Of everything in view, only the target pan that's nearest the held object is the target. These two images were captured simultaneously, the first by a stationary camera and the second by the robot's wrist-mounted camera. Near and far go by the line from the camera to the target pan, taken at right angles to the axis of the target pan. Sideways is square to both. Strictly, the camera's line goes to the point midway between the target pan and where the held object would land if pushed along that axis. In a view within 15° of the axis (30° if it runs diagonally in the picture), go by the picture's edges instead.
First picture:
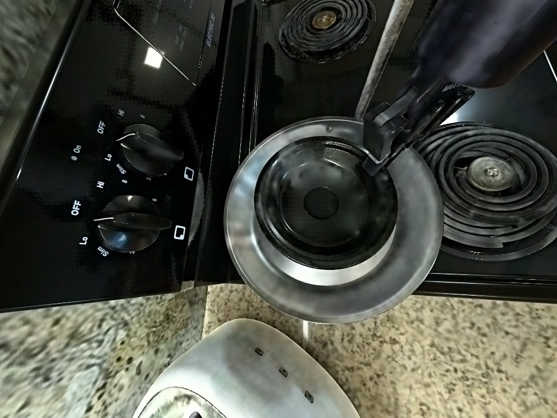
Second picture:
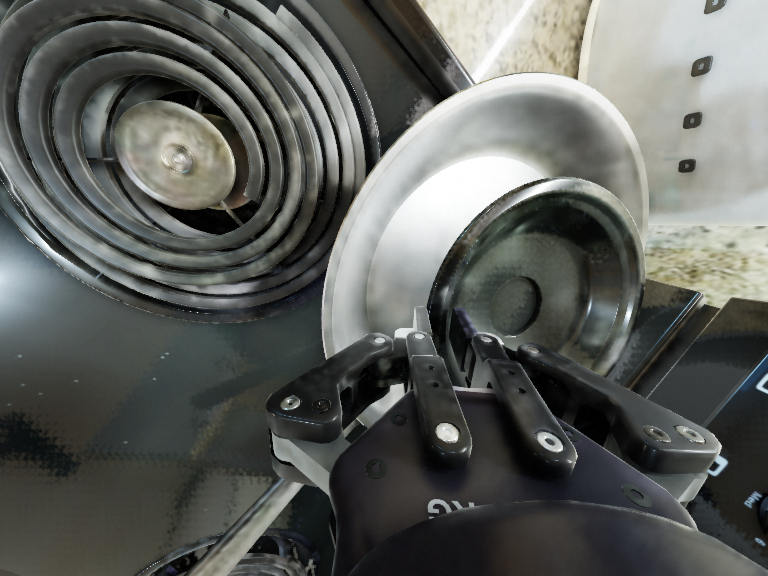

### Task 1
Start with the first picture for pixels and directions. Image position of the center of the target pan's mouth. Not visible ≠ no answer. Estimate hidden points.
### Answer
[320, 206]
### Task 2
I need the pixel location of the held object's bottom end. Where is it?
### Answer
[320, 203]
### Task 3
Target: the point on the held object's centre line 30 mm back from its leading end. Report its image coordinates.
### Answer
[322, 197]
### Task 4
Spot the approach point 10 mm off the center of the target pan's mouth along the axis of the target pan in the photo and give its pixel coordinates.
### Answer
[319, 204]
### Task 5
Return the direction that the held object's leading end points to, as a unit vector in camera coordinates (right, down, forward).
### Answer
[0.14, 0.25, 0.96]
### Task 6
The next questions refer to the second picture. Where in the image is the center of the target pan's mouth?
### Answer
[511, 301]
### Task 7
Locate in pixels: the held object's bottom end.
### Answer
[512, 305]
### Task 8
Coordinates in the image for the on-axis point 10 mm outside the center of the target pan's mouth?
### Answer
[520, 306]
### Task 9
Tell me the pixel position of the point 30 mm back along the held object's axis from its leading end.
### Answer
[541, 318]
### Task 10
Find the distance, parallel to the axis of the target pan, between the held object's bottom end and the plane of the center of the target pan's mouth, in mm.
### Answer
4.0 mm
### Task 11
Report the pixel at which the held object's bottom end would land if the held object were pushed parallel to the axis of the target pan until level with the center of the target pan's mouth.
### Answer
[508, 303]
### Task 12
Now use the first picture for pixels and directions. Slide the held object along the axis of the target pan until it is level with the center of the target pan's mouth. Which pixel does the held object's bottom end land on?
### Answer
[321, 204]
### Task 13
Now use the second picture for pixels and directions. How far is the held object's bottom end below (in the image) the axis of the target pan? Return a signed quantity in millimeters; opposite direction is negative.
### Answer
2.2
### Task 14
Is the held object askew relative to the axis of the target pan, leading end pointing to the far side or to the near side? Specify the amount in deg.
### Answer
far side, 7°
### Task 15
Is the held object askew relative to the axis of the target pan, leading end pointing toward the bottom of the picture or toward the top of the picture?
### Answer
down
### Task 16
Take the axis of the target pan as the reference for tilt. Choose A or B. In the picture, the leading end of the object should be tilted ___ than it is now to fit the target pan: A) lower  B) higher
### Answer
B
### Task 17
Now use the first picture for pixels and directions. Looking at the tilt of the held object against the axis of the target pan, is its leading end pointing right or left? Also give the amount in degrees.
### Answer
left, 7°
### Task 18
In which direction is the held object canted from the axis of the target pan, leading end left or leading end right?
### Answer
left
